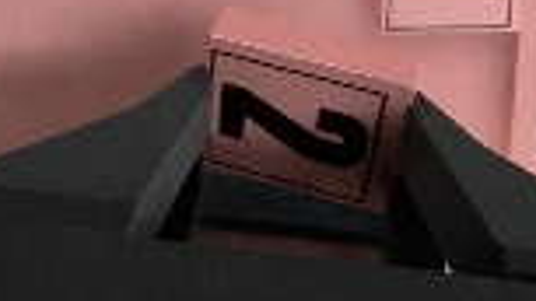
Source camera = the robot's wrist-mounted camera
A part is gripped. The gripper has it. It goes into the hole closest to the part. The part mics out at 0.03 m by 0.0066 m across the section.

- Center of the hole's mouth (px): (287, 209)
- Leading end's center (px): (296, 173)
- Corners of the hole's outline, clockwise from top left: (185, 169), (394, 193), (393, 250), (177, 225)
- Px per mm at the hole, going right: 6.2
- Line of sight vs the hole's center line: 36 degrees
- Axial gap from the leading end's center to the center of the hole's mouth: 6.8 mm
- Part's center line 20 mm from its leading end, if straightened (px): (310, 91)
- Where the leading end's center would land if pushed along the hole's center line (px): (291, 199)
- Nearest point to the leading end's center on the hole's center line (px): (292, 184)
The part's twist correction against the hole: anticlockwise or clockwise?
The twist correction is anticlockwise.
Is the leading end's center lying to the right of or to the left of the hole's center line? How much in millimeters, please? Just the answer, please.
Right, 0.4 mm
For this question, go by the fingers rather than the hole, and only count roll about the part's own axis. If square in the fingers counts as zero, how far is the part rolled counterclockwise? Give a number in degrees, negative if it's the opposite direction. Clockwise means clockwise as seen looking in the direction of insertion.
-11
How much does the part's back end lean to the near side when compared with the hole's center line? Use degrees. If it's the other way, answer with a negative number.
0
